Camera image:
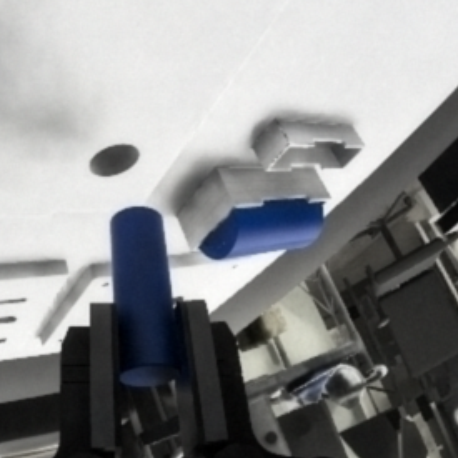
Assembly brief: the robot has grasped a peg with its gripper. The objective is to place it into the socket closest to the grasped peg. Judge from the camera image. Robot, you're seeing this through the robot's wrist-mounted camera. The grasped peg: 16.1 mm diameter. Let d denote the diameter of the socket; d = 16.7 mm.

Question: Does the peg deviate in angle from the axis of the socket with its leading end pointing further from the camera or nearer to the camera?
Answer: further
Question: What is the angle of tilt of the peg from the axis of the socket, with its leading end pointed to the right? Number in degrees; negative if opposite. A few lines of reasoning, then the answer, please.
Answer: Leading end at [136, 221]
30 mm back along its center line: [143, 310]
If it were straight, that would be at [169, 312]
The difference has a component of 23.0 px to the left
At about 3.69 px/mm, that's 23.0 / 3.69 = 6.2 mm
Its tail end leans asin(6.2 / 30) = 12° that way, so its leading end points to the right
=> 12
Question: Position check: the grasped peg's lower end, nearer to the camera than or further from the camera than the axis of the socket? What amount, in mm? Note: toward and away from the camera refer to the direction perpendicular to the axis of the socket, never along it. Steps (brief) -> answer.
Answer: Leading end at [136, 221], socket at [114, 161]
Gap along the axis ≈ 23.1 mm
Pushed straight in, it lands at [114, 161]
Its miss has a component of 0.4 px further from the camera
Scale that way ≈ 1.7 px/mm
Offset = 0.4 / 1.7 = 0.2 mm
=> 0.2 mm further
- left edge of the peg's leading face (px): [110, 226]
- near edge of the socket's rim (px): [109, 147]
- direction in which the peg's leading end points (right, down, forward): [-0.07, -0.71, 0.70]
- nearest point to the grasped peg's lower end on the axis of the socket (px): [136, 221]
